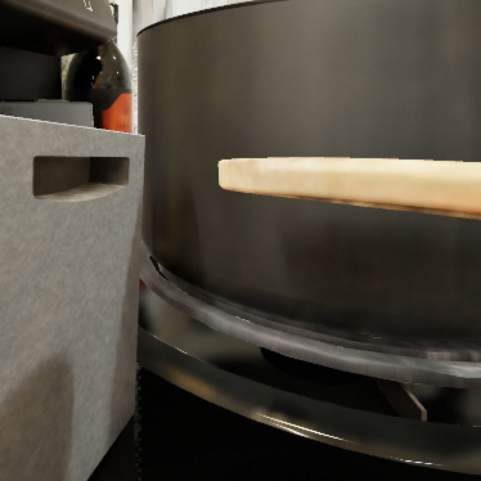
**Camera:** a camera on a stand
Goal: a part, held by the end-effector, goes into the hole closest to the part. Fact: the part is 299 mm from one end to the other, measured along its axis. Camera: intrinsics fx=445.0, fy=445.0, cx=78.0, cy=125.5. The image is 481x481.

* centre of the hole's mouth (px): [90, 178]
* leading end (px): [221, 173]
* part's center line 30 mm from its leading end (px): [408, 182]
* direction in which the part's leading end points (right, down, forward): [-0.88, 0.00, 0.47]
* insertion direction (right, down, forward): [-0.88, -0.02, 0.47]
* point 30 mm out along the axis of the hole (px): [232, 189]
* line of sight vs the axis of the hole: 64 degrees
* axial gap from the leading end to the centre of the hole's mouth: 28 mm
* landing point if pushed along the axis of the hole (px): [95, 165]
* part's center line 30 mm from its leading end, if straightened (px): [408, 185]

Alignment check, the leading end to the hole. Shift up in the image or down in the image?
down

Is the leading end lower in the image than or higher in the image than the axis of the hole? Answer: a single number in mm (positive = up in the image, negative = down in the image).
3

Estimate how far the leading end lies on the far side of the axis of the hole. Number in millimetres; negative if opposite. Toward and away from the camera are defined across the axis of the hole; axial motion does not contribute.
2

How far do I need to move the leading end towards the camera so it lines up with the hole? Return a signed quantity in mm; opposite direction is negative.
2

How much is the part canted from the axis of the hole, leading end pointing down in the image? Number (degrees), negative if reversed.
1
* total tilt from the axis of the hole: 1 degree
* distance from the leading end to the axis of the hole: 3 mm
